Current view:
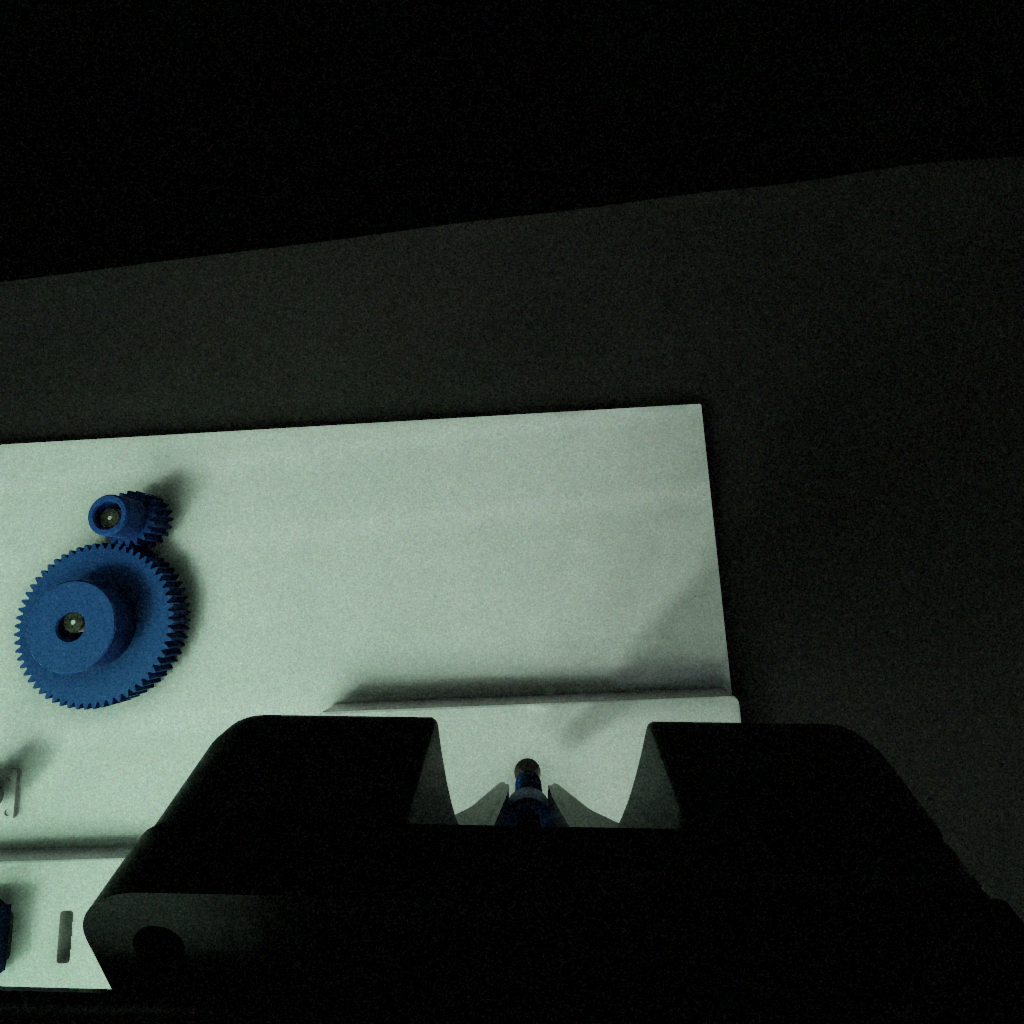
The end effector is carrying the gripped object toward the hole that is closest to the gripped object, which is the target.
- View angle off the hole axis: 17.5°

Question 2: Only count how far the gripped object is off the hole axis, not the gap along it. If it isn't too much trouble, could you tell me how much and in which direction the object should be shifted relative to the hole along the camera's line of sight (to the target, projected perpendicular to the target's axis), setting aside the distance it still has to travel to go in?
2.1 mm away from the camera

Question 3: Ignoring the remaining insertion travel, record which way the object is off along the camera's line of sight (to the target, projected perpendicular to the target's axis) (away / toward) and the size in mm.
Toward, 2.1 mm
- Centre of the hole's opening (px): (527, 772)
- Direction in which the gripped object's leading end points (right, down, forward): [0.04, 0.15, 0.99]
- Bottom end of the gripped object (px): (528, 783)
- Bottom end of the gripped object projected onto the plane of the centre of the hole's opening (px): (528, 765)
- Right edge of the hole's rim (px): (540, 773)
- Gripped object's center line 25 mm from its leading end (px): (527, 817)
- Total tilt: 0.4°
